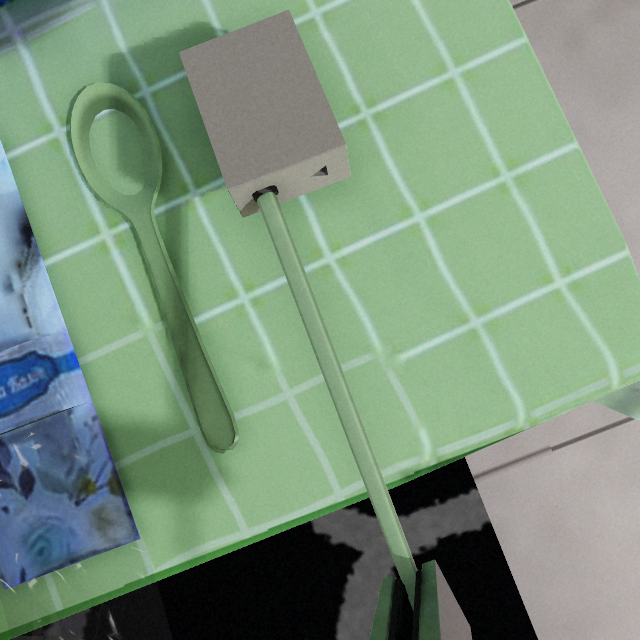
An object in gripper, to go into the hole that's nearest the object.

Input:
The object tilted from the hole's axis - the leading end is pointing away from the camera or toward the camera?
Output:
away

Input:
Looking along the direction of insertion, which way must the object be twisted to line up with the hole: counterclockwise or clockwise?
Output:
clockwise

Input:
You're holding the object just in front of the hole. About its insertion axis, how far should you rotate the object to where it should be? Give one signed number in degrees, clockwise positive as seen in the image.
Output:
+13°

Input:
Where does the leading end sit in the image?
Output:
(266, 196)

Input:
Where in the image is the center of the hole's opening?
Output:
(265, 193)

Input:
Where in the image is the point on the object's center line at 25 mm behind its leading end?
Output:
(288, 255)

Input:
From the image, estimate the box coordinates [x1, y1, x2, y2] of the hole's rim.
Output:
[252, 185, 278, 202]

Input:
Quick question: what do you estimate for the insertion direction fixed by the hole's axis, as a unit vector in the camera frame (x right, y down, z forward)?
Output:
[-0.34, -0.90, 0.29]

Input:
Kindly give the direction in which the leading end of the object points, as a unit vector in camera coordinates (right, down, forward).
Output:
[-0.34, -0.88, 0.35]

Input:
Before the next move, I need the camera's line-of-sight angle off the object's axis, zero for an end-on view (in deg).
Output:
58

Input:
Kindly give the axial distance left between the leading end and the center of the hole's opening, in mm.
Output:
1.2

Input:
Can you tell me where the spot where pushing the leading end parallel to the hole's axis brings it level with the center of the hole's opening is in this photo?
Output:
(265, 193)
